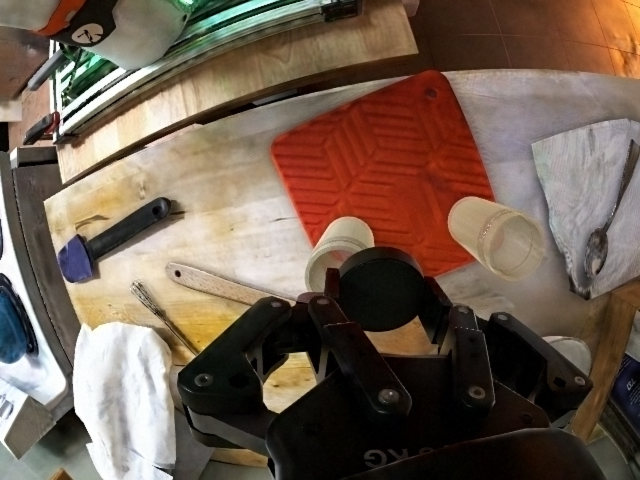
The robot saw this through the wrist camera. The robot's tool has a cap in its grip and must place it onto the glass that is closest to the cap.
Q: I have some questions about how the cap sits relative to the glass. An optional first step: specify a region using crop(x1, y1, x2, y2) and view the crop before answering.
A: crop(220, 190, 490, 460)
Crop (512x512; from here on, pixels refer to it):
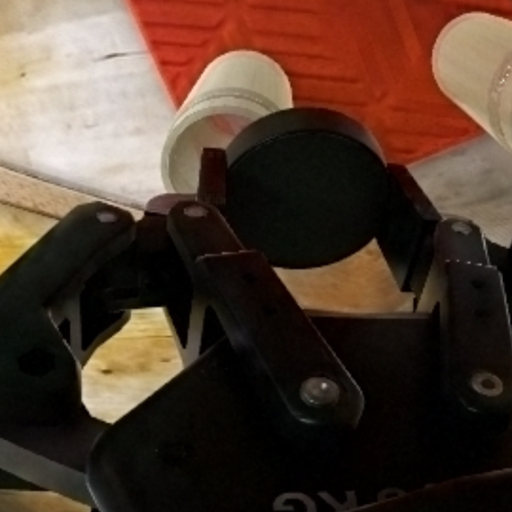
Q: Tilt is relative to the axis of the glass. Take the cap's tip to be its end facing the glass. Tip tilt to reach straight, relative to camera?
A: 14° away from the camera.
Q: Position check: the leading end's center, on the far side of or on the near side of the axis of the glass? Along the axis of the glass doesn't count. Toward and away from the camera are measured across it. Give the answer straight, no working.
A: near side
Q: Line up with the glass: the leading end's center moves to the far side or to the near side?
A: far side
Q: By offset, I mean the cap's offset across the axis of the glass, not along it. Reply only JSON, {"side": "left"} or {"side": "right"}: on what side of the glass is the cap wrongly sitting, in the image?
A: {"side": "right"}
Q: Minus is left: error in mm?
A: 24.0 mm
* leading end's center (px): [301, 181]
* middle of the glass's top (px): [226, 170]
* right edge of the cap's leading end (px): [383, 182]
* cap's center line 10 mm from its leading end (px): [304, 201]
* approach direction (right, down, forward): [0.15, -0.24, 0.96]
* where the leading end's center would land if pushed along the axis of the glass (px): [299, 160]
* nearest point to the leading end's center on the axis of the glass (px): [220, 191]
